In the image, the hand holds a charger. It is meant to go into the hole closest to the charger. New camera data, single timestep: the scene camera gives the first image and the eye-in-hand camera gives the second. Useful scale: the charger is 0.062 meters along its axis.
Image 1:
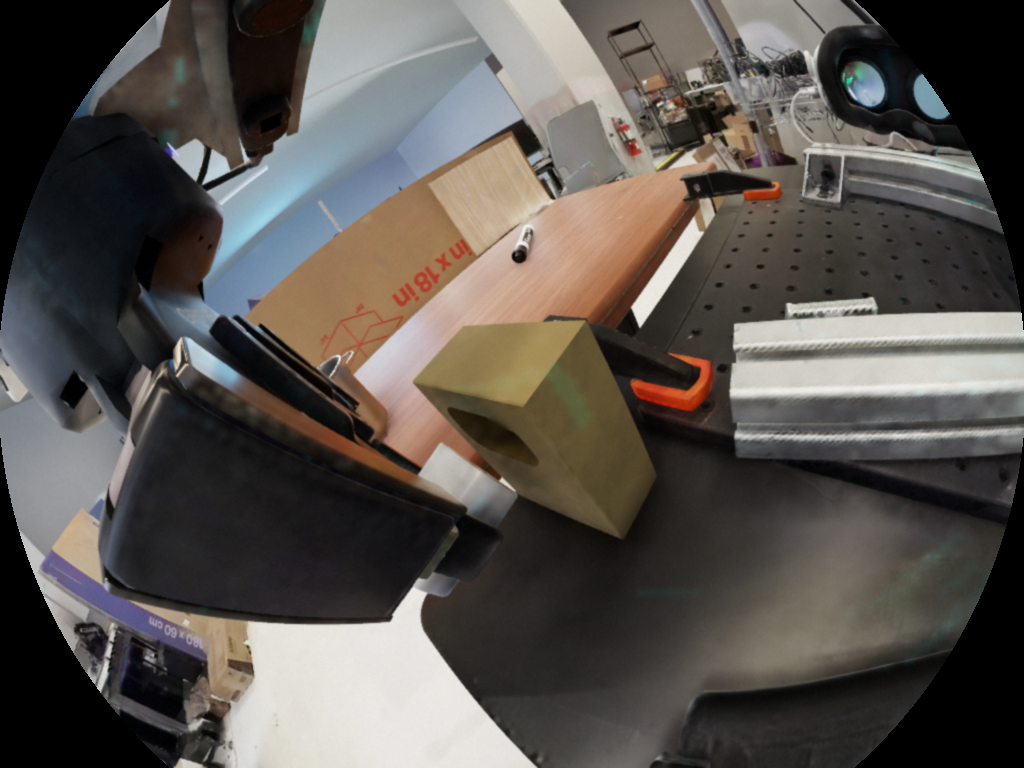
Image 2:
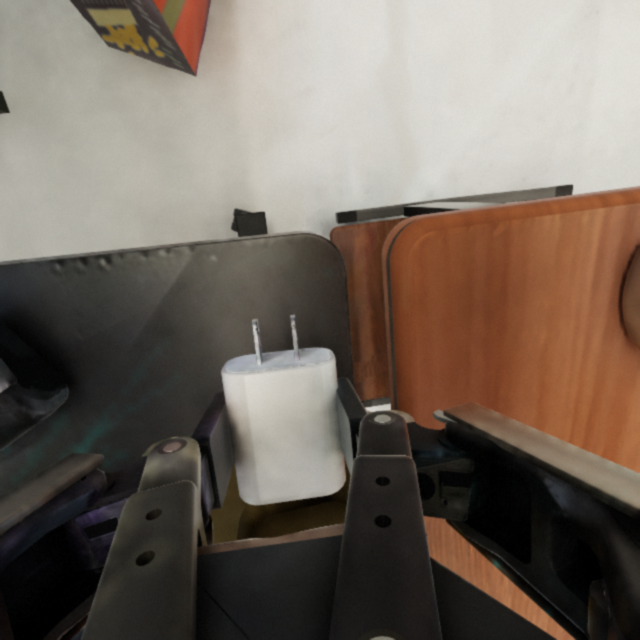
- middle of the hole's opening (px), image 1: (490, 436)
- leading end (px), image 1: (478, 467)
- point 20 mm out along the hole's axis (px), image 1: (458, 478)
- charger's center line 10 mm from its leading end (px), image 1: (463, 488)
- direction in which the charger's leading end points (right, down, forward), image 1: [0.55, -0.80, 0.23]
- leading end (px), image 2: (293, 480)
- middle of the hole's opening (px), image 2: (295, 516)
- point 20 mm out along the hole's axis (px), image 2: (282, 474)
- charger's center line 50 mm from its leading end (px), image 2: (277, 350)
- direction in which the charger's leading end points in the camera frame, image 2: [0.09, 0.98, 0.18]
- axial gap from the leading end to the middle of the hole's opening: 1.13 cm
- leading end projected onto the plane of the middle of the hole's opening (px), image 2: (299, 503)
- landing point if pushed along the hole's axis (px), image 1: (495, 444)

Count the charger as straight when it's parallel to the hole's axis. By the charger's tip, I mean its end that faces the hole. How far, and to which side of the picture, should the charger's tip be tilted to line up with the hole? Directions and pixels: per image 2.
8° to the right

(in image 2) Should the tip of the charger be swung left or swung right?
It should be swung right.

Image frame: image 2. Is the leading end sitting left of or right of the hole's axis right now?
right

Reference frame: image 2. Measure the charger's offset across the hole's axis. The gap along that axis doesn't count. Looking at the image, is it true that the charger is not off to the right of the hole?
No

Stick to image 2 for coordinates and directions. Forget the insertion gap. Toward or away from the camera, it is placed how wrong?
Too far away from the camera

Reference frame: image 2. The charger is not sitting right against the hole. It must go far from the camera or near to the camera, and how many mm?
Near to the camera, by 5.2 mm.

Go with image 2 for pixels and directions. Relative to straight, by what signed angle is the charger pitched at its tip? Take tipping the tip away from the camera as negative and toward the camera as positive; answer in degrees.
+8°

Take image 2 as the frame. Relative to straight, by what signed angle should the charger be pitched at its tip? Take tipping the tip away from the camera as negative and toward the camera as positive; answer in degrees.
-8°

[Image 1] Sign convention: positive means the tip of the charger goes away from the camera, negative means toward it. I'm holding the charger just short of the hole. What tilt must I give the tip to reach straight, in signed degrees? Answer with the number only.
11

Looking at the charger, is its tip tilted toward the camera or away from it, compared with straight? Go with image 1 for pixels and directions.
toward
